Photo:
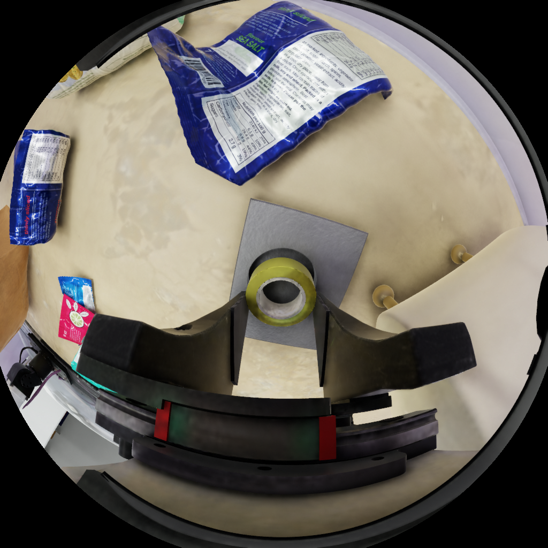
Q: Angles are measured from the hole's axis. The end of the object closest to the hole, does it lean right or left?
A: It leans right.
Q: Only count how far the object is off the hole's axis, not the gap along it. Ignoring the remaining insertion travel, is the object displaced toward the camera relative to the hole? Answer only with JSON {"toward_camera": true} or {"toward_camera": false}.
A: {"toward_camera": false}
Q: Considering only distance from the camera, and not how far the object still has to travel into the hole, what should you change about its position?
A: Move it closer to the camera
